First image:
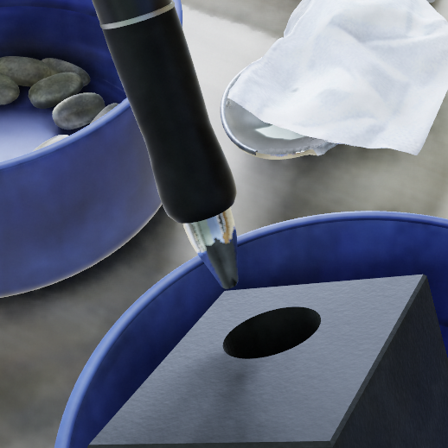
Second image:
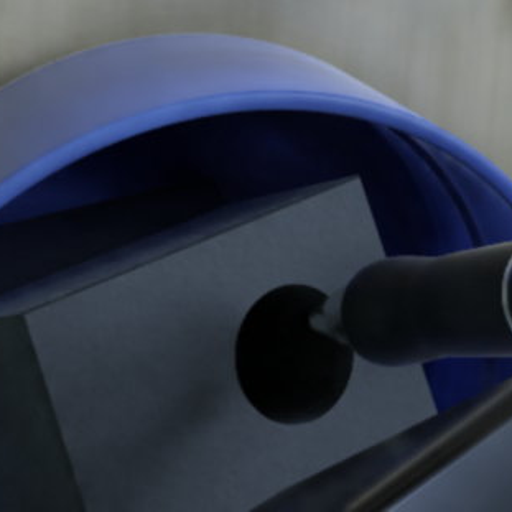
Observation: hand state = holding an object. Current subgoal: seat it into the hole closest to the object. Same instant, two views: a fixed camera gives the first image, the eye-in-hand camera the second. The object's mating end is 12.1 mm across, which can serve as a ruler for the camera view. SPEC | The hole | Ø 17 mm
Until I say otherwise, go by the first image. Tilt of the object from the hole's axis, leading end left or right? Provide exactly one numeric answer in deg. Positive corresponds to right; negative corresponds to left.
1
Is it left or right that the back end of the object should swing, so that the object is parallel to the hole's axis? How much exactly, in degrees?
right, 1°
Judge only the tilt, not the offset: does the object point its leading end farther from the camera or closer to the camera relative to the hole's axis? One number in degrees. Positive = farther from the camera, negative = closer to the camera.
1
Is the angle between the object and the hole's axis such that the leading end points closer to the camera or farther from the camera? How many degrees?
farther, 1°
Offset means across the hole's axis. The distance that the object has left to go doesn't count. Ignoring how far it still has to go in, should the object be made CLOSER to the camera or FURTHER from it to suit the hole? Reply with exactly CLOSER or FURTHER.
CLOSER
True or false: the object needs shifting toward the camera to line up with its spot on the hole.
True
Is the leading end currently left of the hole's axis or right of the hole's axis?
left
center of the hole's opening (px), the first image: (271, 331)
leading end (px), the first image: (230, 285)
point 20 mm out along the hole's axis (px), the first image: (237, 224)
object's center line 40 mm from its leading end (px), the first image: (151, 55)
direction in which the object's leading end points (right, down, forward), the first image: [0.27, 0.90, 0.35]
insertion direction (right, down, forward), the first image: [0.25, 0.91, 0.34]
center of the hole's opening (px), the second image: (295, 353)
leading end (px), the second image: (318, 319)
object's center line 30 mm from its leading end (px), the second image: (457, 304)
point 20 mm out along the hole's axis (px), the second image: (382, 346)
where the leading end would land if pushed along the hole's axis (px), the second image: (278, 324)
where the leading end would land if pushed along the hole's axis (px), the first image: (246, 336)
